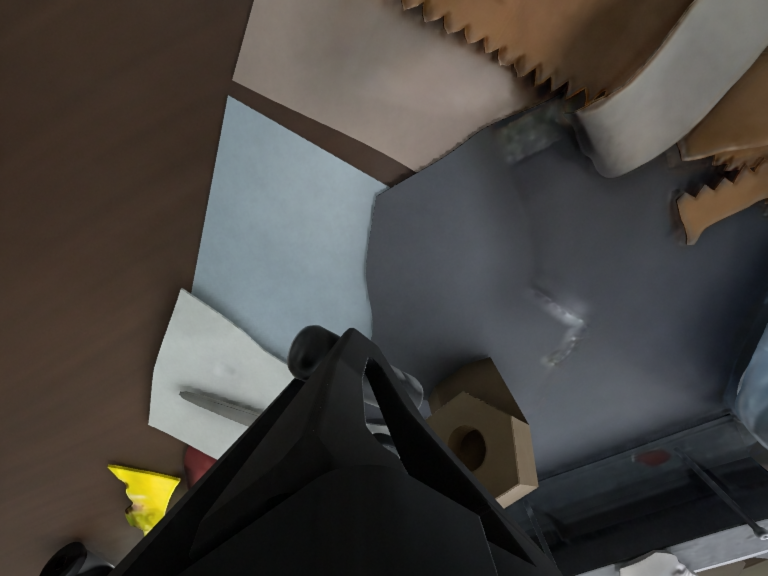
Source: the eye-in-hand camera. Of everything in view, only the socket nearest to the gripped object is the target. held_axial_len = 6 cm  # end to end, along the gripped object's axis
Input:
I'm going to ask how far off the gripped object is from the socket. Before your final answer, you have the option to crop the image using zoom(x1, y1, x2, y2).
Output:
zoom(290, 320, 520, 550)
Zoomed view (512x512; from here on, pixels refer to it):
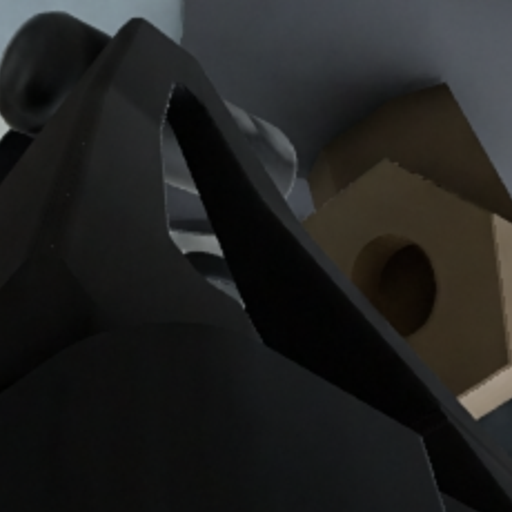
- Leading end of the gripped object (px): (269, 174)
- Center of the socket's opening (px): (391, 284)
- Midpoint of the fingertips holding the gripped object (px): (119, 75)
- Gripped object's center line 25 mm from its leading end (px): (183, 136)
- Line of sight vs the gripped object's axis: 39 deg
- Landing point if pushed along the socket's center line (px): (347, 205)
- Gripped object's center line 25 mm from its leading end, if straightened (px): (187, 141)
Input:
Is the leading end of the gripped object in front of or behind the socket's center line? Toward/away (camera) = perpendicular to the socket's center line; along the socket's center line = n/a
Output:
Behind
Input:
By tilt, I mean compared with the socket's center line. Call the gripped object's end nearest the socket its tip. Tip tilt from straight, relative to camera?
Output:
3° toward the camera.
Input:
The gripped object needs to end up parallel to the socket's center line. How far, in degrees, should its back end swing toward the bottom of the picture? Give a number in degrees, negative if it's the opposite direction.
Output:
1
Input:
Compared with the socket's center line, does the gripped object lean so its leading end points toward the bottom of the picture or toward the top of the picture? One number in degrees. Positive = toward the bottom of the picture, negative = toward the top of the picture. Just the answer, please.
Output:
1
